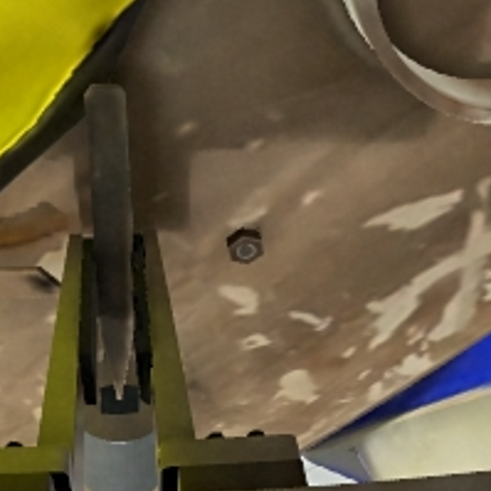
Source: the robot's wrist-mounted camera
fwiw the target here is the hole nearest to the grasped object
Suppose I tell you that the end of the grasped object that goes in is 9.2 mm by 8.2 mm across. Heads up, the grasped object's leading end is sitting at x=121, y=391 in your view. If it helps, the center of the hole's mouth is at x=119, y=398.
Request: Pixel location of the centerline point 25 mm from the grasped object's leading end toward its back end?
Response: x=118, y=335

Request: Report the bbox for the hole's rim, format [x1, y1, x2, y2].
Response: [99, 383, 141, 414]

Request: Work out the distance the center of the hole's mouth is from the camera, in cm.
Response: 23.5 cm

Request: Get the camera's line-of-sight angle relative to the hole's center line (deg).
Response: 35

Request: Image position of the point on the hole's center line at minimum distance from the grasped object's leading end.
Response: x=119, y=390

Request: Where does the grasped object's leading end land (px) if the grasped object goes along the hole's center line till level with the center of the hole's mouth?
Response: x=121, y=399

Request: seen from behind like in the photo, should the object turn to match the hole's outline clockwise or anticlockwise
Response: anticlockwise

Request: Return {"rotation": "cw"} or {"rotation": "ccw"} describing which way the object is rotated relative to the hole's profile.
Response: {"rotation": "cw"}

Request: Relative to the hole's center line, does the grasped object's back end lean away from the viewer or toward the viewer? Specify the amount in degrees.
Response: 9 deg away

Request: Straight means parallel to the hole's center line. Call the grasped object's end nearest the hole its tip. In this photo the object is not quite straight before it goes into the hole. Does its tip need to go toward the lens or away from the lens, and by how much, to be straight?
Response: Away from the lens, 9°

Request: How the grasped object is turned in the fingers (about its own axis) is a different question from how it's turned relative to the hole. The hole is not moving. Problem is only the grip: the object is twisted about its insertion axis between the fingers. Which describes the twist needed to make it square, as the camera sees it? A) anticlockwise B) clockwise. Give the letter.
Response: A

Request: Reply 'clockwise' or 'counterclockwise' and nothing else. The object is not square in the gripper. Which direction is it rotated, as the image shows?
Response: clockwise

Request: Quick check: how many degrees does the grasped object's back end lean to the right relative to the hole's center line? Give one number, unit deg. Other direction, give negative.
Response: -1

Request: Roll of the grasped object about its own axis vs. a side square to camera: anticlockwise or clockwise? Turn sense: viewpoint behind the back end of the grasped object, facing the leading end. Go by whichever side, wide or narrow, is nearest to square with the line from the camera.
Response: clockwise

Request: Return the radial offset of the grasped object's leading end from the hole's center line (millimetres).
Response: 0.7
